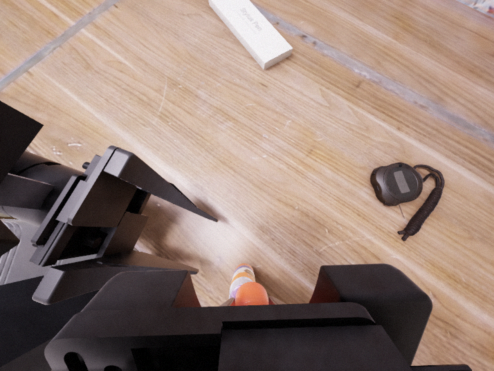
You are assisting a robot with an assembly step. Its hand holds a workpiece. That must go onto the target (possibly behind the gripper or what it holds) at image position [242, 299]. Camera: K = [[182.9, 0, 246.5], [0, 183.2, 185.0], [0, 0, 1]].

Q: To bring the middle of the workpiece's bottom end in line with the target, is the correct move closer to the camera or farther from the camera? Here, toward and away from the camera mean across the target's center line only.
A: Farther
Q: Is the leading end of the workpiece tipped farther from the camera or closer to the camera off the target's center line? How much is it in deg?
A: Closer, 12.8°
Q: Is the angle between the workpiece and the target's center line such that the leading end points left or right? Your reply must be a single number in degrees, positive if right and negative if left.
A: 0.3
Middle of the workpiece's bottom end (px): (251, 297)
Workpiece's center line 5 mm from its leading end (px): (251, 301)
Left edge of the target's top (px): (228, 299)
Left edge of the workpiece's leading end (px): (235, 298)
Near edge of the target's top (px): (242, 283)
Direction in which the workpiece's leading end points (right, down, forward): [0.00, 0.01, 1.00]
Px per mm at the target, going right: 1.2
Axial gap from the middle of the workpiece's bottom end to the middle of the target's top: 4.7 mm
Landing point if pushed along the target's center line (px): (251, 295)
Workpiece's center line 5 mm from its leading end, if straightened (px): (251, 300)
